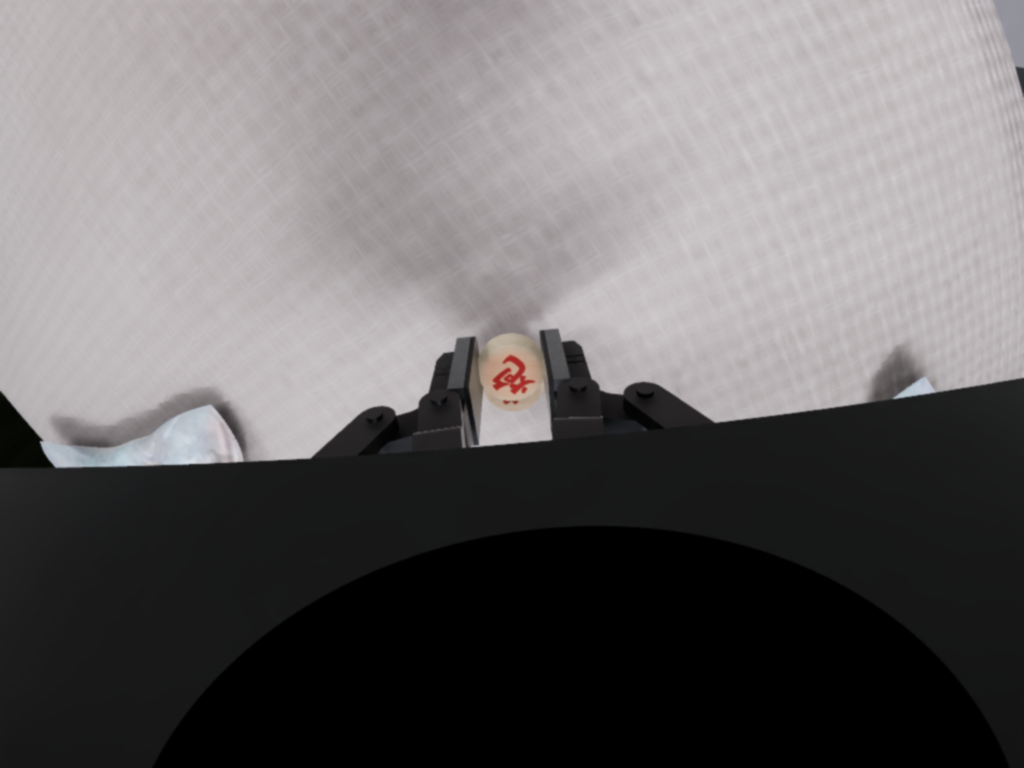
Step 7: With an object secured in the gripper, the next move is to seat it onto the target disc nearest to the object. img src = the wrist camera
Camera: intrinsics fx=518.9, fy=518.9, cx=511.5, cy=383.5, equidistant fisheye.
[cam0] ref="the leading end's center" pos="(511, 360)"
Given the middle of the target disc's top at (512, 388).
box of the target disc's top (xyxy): [483, 362, 541, 412]
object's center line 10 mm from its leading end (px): (511, 373)
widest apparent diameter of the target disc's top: 59 px
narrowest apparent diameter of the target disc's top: 50 px
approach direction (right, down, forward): [0.05, -0.52, 0.85]
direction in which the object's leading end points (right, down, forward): [-0.02, -0.53, 0.85]
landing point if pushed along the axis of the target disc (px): (511, 355)
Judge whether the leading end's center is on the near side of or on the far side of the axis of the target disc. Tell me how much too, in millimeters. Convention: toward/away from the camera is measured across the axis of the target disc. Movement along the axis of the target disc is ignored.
near side, 14.3 mm
